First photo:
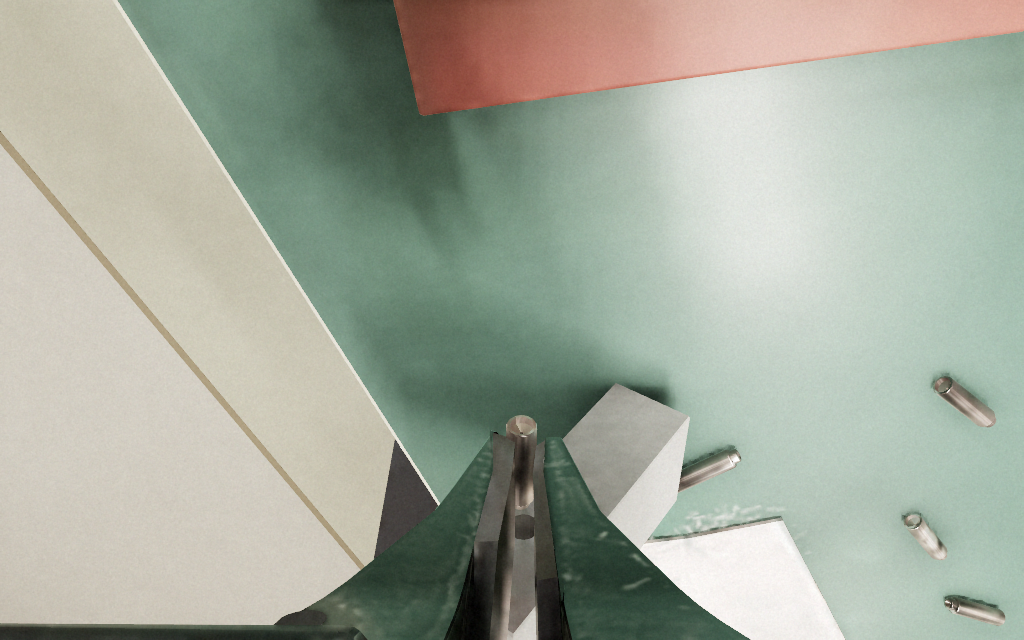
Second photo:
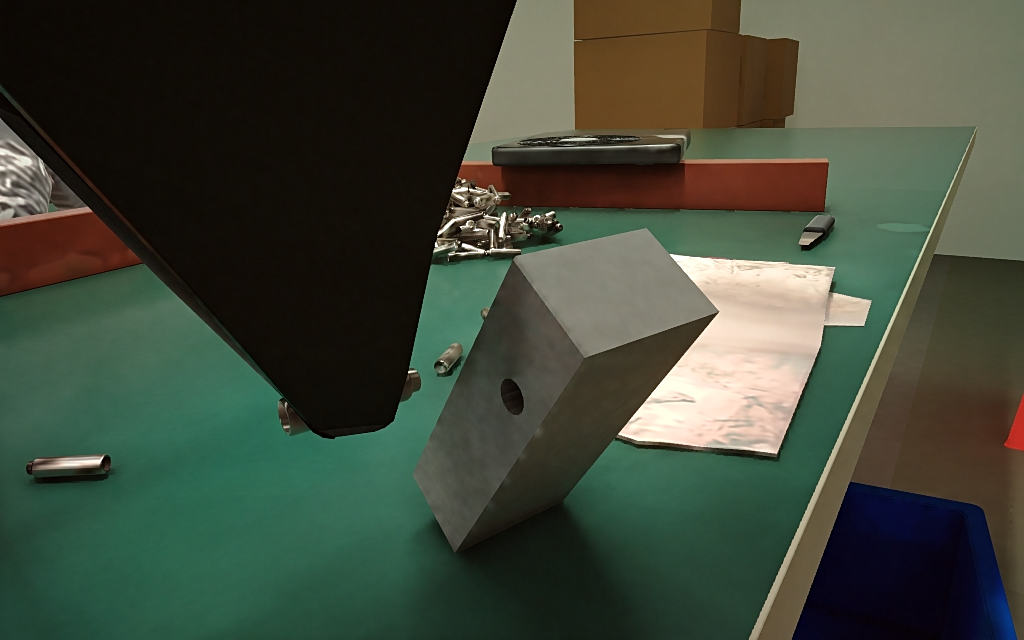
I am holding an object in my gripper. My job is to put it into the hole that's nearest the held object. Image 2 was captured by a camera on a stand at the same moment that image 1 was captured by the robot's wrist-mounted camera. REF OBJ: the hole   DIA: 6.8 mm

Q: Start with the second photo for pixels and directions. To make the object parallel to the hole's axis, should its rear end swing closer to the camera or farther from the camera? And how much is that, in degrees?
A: closer, 1 degree
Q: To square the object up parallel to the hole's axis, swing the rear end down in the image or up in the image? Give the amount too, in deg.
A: down, 1 degree
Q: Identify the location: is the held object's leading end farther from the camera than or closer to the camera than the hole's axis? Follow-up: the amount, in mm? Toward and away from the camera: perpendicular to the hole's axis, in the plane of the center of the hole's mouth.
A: closer, 4.6 mm
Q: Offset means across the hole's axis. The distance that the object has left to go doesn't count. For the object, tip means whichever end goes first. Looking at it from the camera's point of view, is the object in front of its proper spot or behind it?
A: front
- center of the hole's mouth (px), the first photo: (523, 526)
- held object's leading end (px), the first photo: (520, 503)
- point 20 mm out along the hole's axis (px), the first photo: (522, 463)
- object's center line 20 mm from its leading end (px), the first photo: (521, 429)
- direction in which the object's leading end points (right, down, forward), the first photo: [-0.01, 0.79, 0.61]
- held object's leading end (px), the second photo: (416, 378)
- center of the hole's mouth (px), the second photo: (511, 397)
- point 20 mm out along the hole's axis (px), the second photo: (412, 432)
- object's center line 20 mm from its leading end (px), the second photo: (291, 416)
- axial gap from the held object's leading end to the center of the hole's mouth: 18.7 mm
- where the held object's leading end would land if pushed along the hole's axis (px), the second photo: (511, 349)
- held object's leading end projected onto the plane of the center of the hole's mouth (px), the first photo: (521, 562)
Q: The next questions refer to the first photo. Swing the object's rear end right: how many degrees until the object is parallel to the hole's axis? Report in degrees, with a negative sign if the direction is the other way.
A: -1
